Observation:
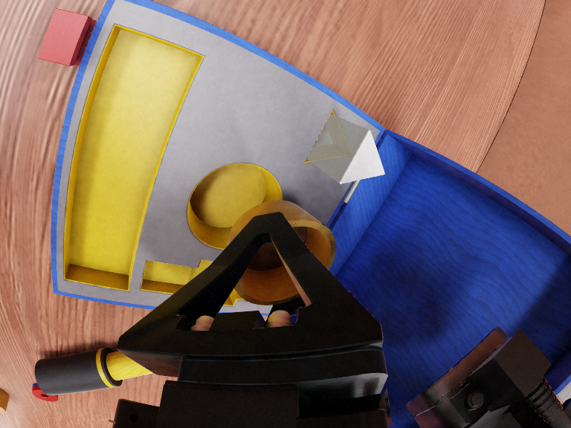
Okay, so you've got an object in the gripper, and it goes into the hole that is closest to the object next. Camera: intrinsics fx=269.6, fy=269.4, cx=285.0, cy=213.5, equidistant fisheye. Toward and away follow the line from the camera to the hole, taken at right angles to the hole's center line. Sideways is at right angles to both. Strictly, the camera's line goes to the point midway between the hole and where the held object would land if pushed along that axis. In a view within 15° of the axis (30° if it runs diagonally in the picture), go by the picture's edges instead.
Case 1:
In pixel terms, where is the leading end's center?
(269, 237)
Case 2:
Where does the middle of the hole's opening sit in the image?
(236, 210)
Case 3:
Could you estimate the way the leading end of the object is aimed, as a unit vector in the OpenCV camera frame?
[-0.38, -0.52, 0.76]
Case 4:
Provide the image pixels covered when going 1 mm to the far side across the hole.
1.4
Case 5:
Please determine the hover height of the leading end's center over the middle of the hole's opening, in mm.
17.6
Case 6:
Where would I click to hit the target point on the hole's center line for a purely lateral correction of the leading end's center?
(245, 226)
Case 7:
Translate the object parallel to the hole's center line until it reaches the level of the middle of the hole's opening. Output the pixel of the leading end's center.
(259, 221)
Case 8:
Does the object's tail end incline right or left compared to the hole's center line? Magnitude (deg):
1 degree left
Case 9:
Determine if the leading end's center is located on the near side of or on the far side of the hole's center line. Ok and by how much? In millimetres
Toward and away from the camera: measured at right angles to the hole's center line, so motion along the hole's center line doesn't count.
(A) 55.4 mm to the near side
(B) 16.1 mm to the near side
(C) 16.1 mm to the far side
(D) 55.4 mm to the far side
C
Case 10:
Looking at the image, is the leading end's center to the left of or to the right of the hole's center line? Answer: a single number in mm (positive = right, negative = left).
8.7
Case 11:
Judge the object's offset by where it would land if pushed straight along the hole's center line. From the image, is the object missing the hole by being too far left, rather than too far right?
No
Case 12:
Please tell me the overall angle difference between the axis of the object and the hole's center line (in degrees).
1
